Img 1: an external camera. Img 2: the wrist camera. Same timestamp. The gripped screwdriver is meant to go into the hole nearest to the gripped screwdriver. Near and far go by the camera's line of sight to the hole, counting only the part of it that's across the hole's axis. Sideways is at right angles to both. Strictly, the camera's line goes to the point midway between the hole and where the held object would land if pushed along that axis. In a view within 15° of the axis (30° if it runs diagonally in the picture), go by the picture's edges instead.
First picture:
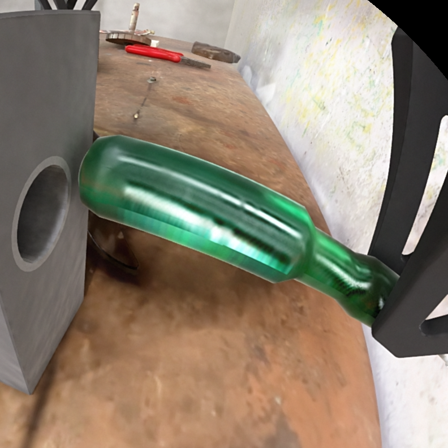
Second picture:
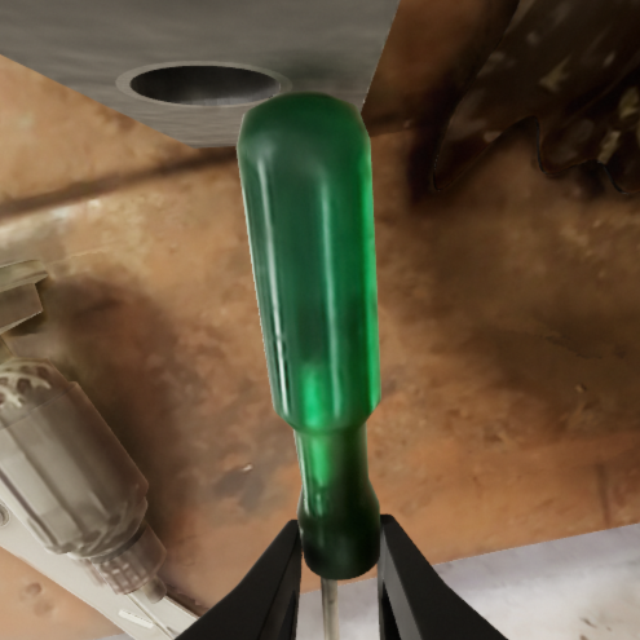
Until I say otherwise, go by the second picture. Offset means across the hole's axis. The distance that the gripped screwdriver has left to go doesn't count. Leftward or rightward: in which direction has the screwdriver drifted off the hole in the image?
Rightward
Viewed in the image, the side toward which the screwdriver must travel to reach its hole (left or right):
Left
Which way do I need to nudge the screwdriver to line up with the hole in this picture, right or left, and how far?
Left, 16 mm
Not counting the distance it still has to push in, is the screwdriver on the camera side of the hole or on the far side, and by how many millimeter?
On the camera side, 8 mm.
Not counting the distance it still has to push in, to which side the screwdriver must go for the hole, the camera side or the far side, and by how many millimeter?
To the far side, 8 mm.
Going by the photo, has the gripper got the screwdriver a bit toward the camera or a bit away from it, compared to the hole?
A bit toward the camera, 8 mm.
